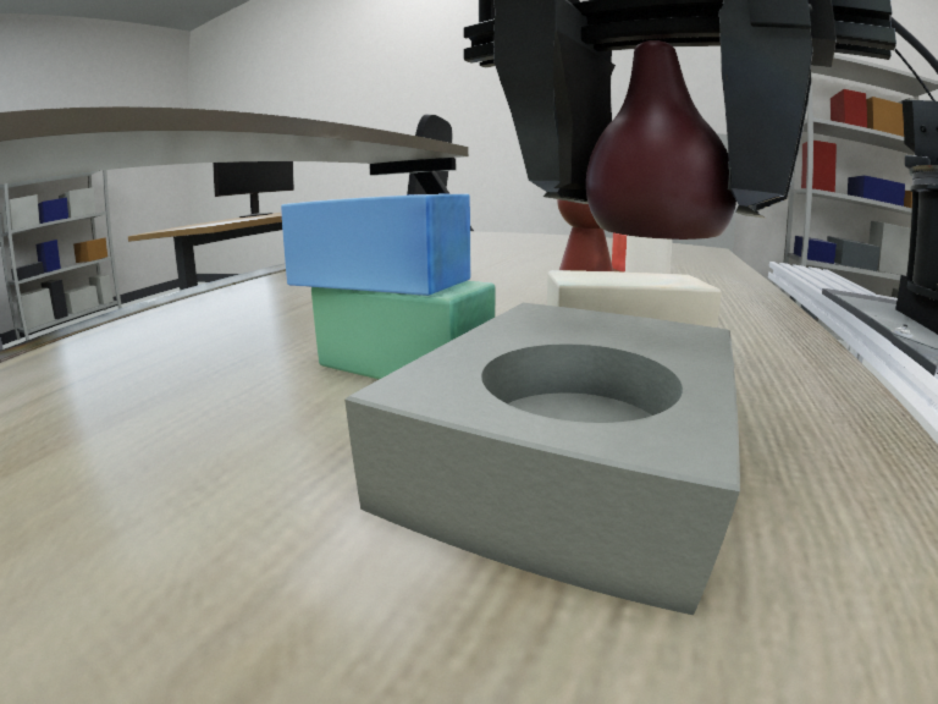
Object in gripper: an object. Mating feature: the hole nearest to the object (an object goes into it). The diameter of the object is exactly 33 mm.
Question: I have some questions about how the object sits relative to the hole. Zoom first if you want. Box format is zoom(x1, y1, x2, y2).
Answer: zoom(290, 0, 850, 560)
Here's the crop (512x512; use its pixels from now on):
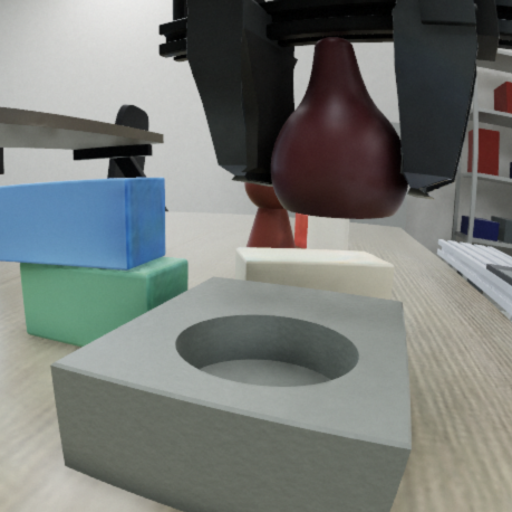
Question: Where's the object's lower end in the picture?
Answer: [339, 207]
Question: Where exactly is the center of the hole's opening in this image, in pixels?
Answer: [267, 343]
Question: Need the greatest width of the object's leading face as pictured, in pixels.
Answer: 121 px
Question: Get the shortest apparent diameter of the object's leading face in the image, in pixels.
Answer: 20 px
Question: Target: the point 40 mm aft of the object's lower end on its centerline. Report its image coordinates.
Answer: [333, 40]
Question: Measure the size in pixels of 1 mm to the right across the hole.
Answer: 4.7
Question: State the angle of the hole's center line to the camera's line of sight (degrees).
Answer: 68 degrees
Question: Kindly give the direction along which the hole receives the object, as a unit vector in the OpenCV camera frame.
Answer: [0.01, 0.94, 0.33]
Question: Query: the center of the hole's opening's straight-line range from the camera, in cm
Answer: 9.1 cm
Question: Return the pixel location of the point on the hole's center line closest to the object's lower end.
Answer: [274, 209]
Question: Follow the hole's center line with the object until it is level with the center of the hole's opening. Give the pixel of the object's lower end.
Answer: [330, 318]
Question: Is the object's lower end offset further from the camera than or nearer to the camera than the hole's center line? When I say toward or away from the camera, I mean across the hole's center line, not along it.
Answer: further
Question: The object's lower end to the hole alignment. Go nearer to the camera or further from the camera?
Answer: nearer
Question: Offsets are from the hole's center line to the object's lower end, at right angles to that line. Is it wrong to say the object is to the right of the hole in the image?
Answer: No
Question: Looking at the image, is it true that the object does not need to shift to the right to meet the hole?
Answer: Yes
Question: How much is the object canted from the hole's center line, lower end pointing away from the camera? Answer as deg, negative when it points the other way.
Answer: 6
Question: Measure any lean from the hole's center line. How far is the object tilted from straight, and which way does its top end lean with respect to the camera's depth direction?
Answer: 6 degrees, top end toward the camera
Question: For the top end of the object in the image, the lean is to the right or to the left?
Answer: left
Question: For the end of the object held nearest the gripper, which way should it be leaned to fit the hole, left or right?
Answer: right
